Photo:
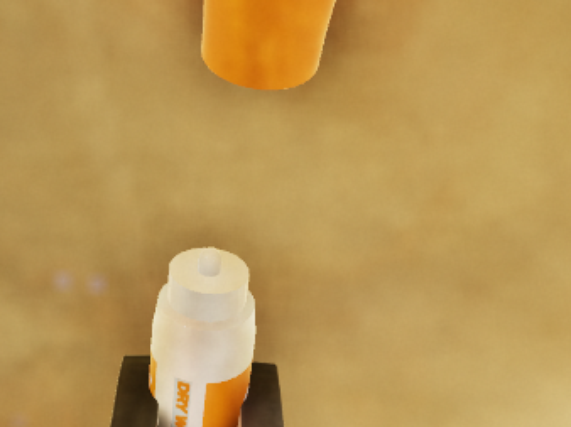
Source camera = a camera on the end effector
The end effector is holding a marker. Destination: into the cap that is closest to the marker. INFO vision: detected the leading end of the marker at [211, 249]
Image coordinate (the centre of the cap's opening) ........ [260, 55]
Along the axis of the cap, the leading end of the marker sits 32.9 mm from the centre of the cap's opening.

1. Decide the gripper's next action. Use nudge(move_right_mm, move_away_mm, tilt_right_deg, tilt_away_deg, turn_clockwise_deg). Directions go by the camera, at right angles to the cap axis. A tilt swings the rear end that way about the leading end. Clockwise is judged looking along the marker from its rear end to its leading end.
nudge(3.2, 4.6, -2, 13, 0)
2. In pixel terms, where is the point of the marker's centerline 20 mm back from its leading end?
[201, 348]
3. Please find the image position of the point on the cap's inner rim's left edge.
[207, 48]
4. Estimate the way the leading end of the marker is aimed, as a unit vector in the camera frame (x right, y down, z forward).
[0.08, -0.85, -0.52]
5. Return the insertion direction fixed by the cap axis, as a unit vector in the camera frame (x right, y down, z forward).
[0.09, -0.71, -0.70]
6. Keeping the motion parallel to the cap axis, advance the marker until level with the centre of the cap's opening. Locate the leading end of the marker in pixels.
[233, 72]
